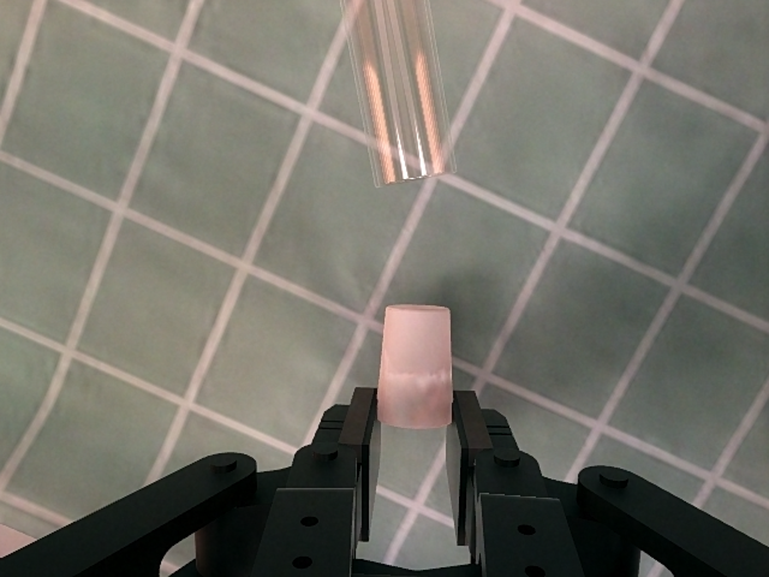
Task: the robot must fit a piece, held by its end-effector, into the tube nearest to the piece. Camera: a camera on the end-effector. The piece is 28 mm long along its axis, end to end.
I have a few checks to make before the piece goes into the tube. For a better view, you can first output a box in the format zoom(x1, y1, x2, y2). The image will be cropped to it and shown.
zoom(150, 110, 530, 490)
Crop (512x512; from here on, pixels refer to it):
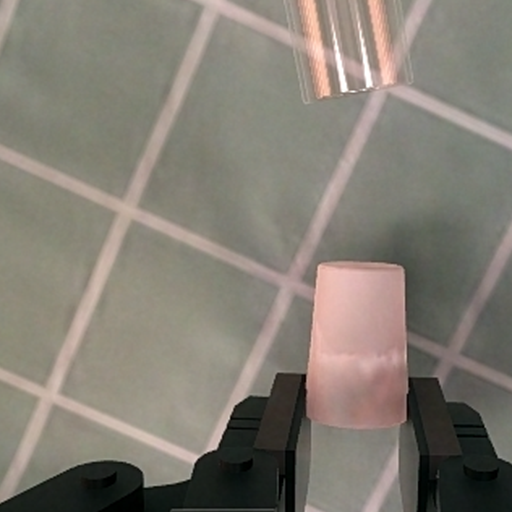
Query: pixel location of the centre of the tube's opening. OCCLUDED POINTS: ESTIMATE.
(358, 93)
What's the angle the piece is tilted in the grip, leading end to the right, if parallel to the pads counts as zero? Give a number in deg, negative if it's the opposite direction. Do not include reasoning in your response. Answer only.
0.5
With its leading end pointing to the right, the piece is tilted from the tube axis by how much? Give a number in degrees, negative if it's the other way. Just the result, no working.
12.1
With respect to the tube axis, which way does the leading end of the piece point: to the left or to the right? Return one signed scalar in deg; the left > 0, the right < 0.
-12.1
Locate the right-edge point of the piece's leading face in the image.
(404, 265)
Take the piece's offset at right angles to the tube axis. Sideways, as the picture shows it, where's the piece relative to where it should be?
Too far left
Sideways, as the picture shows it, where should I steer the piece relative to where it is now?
Further right
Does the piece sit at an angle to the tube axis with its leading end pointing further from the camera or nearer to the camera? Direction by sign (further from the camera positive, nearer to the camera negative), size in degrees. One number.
8.5
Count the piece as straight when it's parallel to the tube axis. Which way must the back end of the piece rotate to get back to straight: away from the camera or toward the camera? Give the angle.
Away from the camera, 8.5°
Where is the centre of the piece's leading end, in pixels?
(360, 264)
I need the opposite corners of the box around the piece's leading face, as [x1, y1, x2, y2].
[317, 261, 404, 268]
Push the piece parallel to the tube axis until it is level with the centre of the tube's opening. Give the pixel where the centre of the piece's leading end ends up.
(330, 98)
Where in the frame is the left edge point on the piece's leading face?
(317, 263)
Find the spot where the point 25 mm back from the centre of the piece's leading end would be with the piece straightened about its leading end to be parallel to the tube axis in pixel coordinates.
(384, 390)
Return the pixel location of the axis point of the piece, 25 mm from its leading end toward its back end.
(356, 398)
